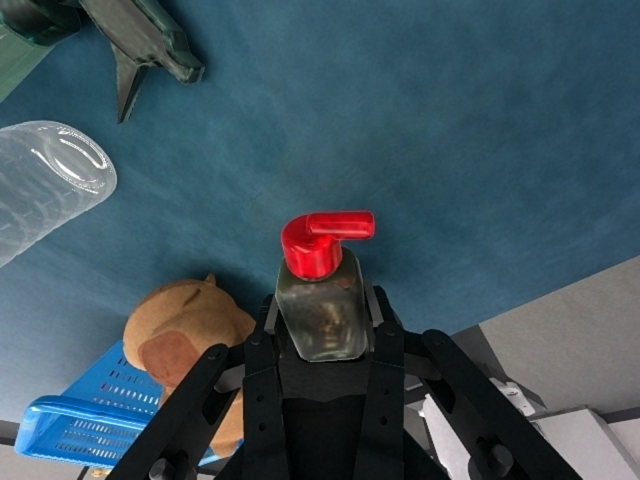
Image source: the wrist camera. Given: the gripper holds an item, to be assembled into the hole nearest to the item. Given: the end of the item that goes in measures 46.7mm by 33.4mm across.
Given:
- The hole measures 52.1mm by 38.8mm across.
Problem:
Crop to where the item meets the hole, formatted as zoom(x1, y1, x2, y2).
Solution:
zoom(230, 190, 490, 450)
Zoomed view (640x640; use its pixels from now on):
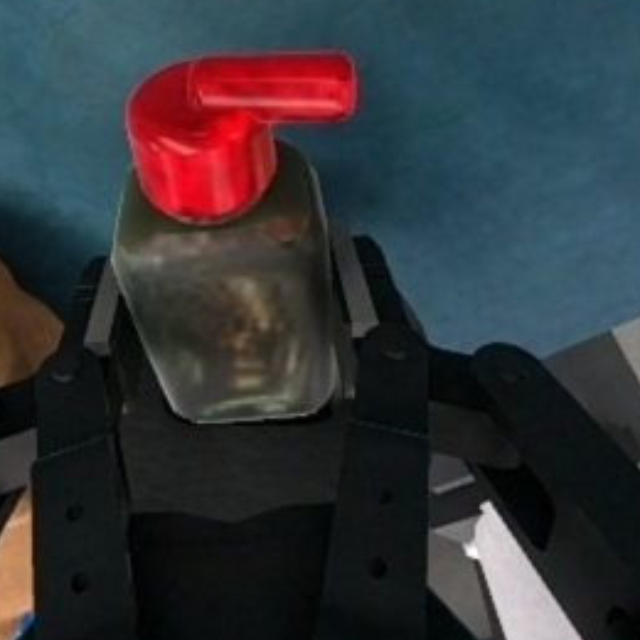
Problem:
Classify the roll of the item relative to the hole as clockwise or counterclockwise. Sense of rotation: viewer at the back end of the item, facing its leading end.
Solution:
Counterclockwise
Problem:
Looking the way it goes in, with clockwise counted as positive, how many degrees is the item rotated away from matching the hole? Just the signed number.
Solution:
-2.2
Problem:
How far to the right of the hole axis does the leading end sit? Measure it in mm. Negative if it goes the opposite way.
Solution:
0
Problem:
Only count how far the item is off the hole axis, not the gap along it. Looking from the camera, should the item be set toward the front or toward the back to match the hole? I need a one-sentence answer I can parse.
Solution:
It should be set toward the back.
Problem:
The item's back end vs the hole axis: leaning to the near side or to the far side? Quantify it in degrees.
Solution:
Near side, 1.3°
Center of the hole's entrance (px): (249, 358)
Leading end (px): (250, 364)
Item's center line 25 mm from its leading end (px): (240, 316)
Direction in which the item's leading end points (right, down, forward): [0.14, 0.77, 0.63]
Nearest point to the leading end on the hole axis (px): (249, 352)
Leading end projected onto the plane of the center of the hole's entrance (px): (250, 370)
